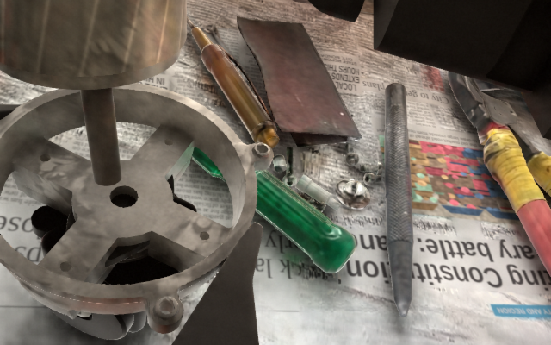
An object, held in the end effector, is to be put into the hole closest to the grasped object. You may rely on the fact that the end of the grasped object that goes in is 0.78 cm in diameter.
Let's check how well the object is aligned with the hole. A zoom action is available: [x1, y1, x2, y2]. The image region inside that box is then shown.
[20, 70, 180, 230]
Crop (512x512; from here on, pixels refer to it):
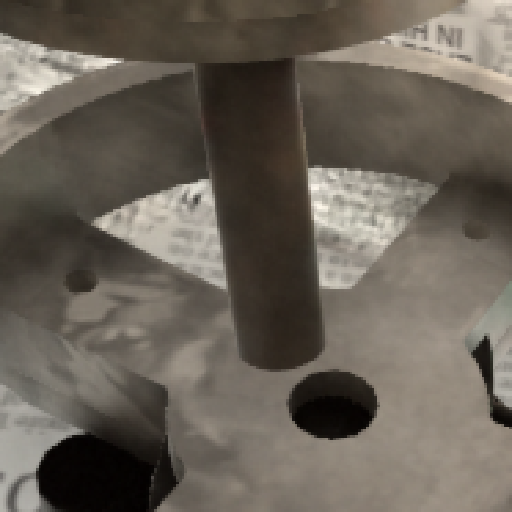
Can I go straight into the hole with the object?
Not yet. Swing the object's rear end 6.4 degrees to the right and 12.3 degrees nearer to the camera, pivoting on its bottom. Move the object 5 mm to the right and 1 mm further from the camera. Then guide it straight in.
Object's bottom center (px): [281, 343]
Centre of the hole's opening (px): [333, 404]
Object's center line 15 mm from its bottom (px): [263, 206]
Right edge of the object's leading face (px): [326, 340]
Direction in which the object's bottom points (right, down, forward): [-0.11, 0.78, 0.61]
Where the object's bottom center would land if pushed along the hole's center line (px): [281, 410]
